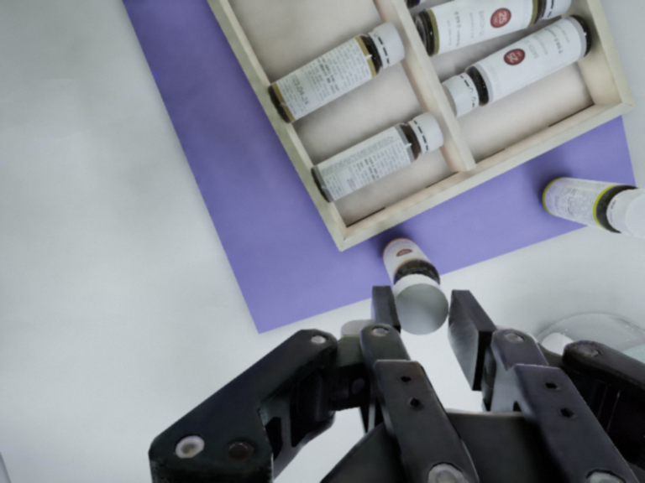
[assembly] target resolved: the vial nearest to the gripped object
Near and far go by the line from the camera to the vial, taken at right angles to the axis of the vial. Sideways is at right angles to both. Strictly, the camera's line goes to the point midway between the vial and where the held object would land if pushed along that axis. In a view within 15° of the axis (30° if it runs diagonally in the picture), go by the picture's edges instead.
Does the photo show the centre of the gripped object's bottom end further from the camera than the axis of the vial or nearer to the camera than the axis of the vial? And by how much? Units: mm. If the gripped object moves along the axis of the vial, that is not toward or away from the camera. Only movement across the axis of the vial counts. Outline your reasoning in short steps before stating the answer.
Leading end at (415, 297), vial at (420, 288)
Gap along the axis ≈ 35.0 mm
Pushed straight on, it lands at (403, 273)
Its miss has a component of 20.8 px nearer to the camera
Scale that way ≈ 1.93 px/mm
Offset = 20.8 / 1.93 = 10.8 mm
Answer: nearer, 10.8 mm
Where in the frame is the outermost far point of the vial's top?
(428, 303)
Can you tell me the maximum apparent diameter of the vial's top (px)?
38 px
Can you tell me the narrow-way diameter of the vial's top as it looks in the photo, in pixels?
35 px
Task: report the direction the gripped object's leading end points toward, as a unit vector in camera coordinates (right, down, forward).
[0.07, -0.20, 0.98]
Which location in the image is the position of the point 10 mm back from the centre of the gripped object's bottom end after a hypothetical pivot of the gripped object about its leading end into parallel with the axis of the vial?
(419, 306)
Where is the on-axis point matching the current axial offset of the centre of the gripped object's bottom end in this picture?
(436, 315)
